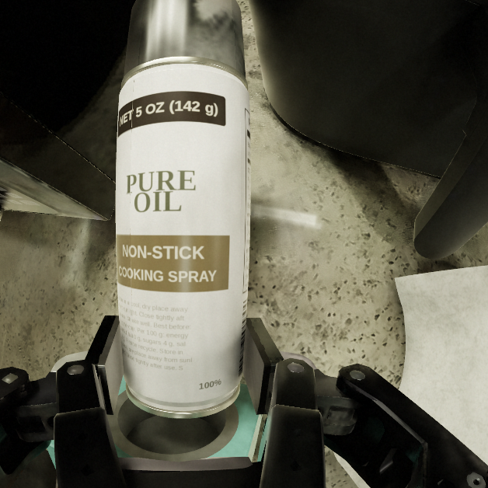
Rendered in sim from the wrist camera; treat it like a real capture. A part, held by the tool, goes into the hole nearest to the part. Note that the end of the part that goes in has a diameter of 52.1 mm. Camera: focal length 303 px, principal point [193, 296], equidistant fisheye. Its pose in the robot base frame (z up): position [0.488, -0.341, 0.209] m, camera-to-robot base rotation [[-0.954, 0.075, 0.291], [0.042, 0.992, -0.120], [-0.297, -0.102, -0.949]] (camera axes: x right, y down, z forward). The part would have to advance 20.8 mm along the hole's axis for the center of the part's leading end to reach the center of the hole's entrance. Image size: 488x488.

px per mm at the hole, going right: 2.0
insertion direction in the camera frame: [0.00, 0.95, 0.32]
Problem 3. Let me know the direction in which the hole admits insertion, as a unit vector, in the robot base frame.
[0.17, 0.90, -0.40]
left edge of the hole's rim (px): [118, 414]
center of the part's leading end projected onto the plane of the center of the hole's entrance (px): [183, 419]
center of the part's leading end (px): [182, 385]
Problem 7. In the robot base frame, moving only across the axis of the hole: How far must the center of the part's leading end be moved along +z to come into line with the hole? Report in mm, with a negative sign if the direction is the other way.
-1.7
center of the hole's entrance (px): [171, 414]
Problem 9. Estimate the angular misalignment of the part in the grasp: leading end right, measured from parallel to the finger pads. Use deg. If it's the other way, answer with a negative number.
0
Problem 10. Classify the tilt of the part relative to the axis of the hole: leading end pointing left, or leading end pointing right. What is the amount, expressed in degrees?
1 deg left
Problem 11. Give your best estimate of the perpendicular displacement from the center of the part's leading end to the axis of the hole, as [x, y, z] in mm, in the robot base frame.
[6.6, -2.0, -1.7]
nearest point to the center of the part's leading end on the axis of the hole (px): [170, 380]
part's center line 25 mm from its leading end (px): [182, 334]
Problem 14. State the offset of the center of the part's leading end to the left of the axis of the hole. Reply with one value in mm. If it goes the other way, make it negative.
-5.6
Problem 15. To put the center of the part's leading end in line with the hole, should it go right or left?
left
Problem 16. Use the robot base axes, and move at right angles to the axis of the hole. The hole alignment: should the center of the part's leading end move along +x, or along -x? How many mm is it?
6.6 mm +x
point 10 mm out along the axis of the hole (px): [171, 398]
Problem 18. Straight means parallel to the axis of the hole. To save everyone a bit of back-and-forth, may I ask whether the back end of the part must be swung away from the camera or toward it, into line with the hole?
Toward
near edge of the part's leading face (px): [185, 419]
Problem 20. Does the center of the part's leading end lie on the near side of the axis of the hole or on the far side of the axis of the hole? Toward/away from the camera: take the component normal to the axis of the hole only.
near side
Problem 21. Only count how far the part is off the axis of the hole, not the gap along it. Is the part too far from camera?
No
